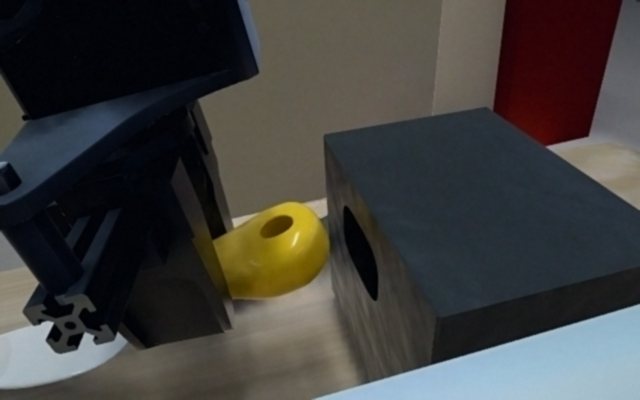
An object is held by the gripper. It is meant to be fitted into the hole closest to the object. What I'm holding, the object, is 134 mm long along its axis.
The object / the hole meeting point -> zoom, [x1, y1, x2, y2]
[200, 110, 420, 330]
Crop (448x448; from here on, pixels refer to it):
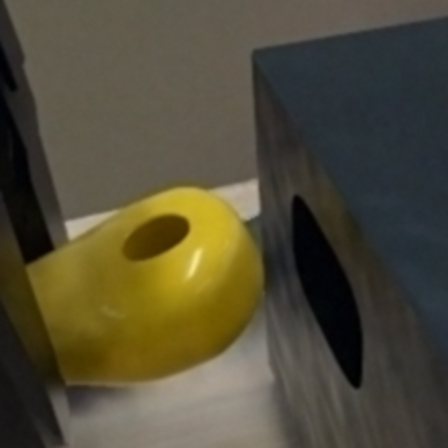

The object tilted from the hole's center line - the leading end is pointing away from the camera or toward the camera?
toward

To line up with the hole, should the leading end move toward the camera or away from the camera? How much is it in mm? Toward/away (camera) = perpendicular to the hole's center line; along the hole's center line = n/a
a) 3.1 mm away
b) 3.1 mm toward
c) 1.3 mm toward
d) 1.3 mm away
b

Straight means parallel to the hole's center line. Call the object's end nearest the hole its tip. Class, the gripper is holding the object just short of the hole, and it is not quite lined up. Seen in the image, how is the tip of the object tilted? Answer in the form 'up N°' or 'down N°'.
up 9°

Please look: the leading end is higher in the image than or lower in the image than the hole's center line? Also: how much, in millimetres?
higher, 7.6 mm

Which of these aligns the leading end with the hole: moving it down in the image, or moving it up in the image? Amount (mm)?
down, 7.6 mm

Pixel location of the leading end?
x=254, y=244

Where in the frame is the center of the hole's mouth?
x=324, y=287

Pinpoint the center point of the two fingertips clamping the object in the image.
x=0, y=374

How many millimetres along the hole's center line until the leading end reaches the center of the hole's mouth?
7.4 mm

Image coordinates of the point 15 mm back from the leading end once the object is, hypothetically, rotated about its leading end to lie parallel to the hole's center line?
x=146, y=267
